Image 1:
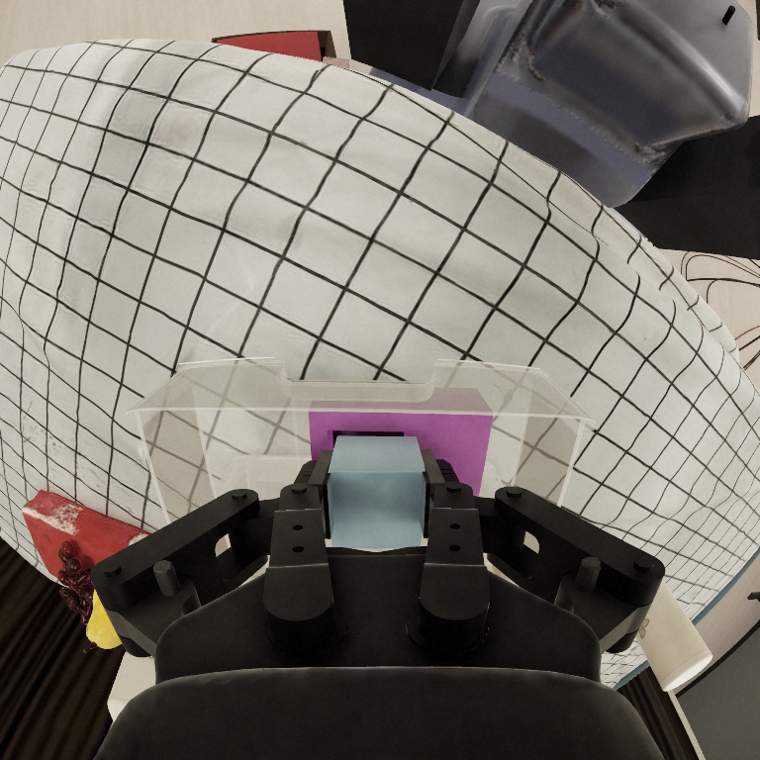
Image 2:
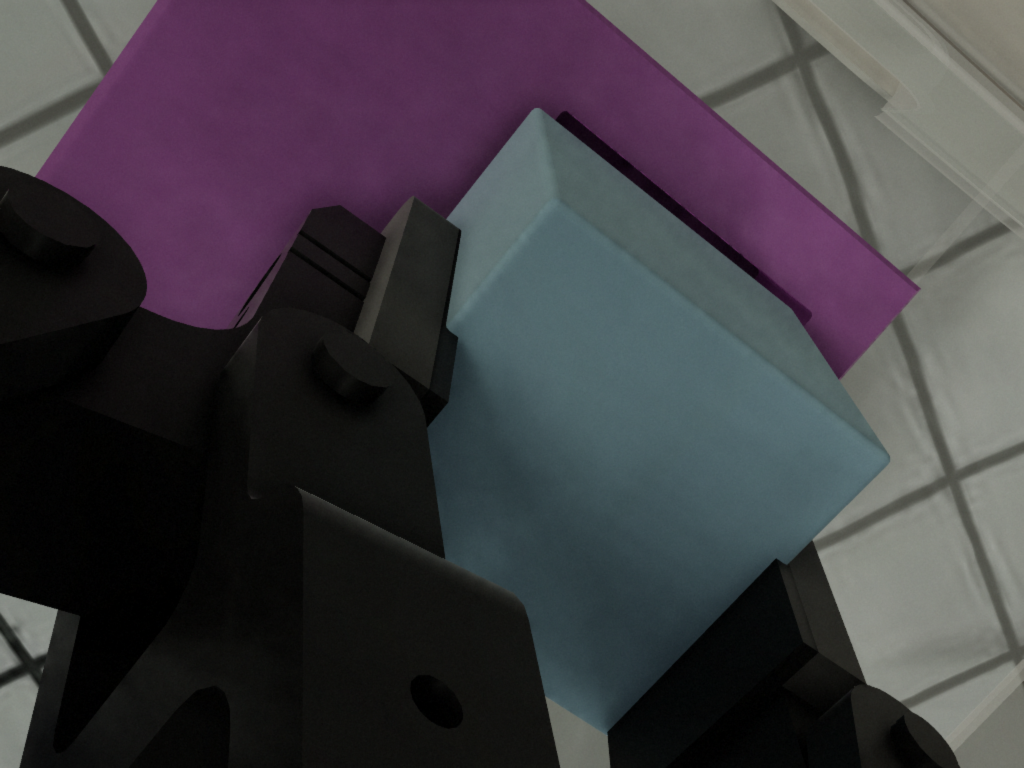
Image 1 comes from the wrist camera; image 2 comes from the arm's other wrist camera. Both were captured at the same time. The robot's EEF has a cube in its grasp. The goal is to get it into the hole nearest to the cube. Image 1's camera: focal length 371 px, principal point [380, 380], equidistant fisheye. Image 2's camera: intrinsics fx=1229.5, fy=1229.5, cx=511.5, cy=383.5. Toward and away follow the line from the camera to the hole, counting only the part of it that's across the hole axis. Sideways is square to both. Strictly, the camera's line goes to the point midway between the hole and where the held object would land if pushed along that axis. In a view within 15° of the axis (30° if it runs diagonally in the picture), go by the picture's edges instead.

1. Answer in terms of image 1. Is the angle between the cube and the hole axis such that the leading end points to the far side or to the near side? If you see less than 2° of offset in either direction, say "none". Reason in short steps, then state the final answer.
Leading end at [376, 471]
30 mm back along its center line: [376, 506]
If it were straight, that would be at [376, 513]
The difference has a component of 6.7 px to the near side
At about 1.96 px/mm, that's 6.7 / 1.96 = 3.4 mm
Its tail end leans asin(3.4 / 30) = 7° that way, so its leading end points to the far side
So: Far side
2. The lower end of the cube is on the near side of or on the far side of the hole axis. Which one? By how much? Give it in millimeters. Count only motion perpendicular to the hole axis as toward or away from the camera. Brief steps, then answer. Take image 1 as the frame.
Image 1: leading end at [376, 471], hole at [367, 465]
Image 2: leading end at [561, 337], hole at [586, 344]
Let g be the gap along the axis, d the offset away from image 1's camera, and s the offset to the right in image 1
s ≈ 4.3 mm
In image 1 it looks 2.4 mm out along the axis: 0.54 g + 0.84 d - 0.02 s = 2.4
In image 2 it looks -2.0 mm across the axis (right is positive): 0.92 d - 0.39 s = -2.0
Solving: g = 5.1 mm, d = -0.4 mm
So: 0.4 mm to the near side
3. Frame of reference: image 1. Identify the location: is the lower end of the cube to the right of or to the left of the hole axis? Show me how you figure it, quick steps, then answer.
Leading end at [376, 471], hole at [367, 465]
Gap along the axis ≈ 5.1 mm
Pushed straight in, it lands at [376, 465]
Its miss has a component of 9.1 px right
Scale that way ≈ 2.14 px/mm
Offset = 9.1 / 2.14 = 4.3 mm
So: Right
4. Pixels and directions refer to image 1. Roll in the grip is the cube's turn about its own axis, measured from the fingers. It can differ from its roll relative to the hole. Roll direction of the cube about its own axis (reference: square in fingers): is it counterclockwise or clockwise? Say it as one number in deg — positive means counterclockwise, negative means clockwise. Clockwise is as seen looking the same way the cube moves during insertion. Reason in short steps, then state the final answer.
Across its leading end, its midline runs from [338, 470] to [414, 471]
Square in the fingers, that would run from [338, 471] to [414, 470]
So it's rolled about 1° clockwise
So: -1
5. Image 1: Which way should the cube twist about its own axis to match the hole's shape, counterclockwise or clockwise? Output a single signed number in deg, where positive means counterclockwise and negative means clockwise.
-1
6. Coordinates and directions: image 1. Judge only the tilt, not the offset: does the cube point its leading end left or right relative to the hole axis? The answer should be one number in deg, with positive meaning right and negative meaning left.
0
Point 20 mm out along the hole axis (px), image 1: [366, 490]
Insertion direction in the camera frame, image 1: [-0.01, -0.33, 0.94]
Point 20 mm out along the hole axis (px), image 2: [618, 404]
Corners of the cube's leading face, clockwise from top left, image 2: [535, 103], [794, 310], [583, 538], [330, 364]
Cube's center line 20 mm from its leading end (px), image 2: [573, 416]
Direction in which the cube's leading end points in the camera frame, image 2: [-0.02, -0.40, 0.92]
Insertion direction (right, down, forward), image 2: [-0.09, -0.32, 0.94]
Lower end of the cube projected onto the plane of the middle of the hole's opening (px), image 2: [555, 324]
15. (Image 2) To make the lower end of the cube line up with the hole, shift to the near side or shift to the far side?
Far side
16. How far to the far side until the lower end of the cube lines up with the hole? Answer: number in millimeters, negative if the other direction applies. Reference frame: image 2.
3.7
